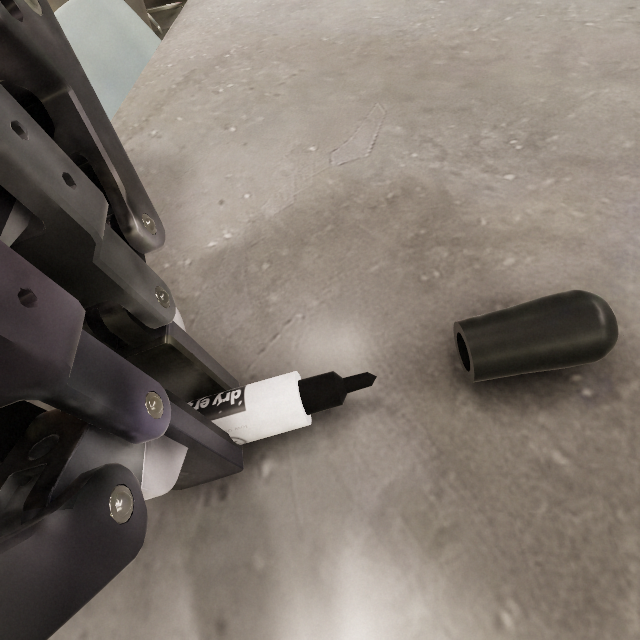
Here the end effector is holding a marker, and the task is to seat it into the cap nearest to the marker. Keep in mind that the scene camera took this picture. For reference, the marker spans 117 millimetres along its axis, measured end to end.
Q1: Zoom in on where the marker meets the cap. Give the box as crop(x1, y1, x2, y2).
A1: crop(280, 240, 540, 500)
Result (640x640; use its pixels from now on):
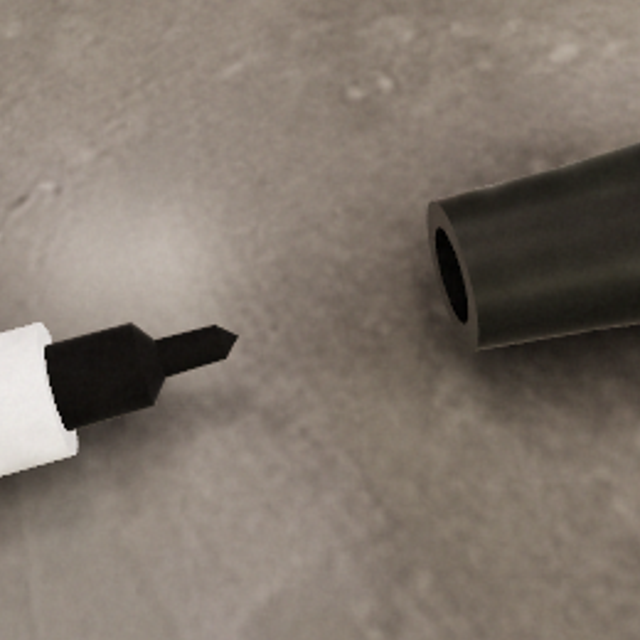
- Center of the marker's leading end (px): [238, 336]
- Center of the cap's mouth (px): [451, 275]
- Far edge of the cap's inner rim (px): [441, 277]
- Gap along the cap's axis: 23.4 mm
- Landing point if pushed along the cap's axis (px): [451, 289]
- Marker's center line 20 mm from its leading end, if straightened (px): [64, 374]
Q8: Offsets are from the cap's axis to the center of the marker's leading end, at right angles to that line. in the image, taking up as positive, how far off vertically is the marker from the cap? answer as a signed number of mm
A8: -1.5 mm
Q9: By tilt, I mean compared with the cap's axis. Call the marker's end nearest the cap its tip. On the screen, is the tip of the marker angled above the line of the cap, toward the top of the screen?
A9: Yes
